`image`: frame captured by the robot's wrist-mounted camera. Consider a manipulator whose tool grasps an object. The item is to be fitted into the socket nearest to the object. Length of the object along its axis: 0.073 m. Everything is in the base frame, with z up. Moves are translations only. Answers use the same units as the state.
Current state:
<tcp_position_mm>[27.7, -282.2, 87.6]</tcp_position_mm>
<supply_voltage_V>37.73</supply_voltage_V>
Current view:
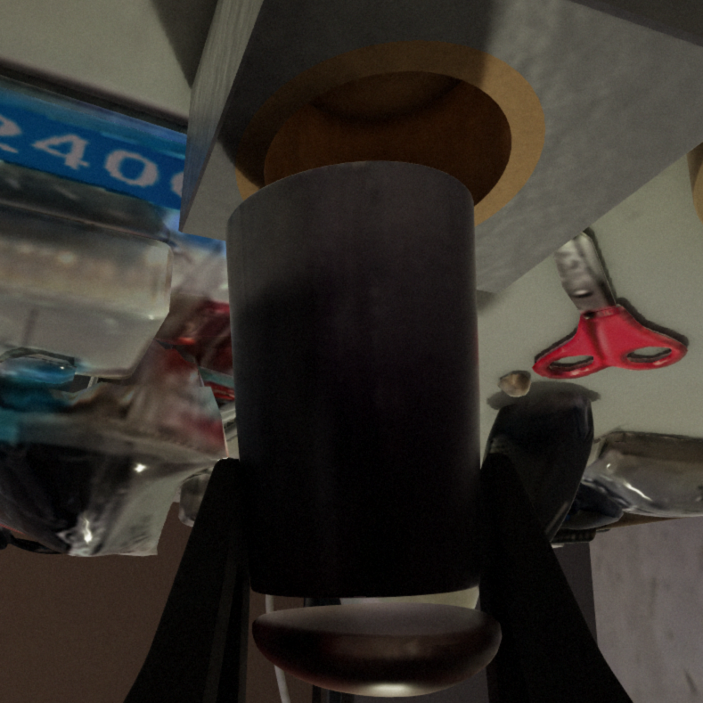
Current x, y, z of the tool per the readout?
[27.7, -282.2, 87.6]
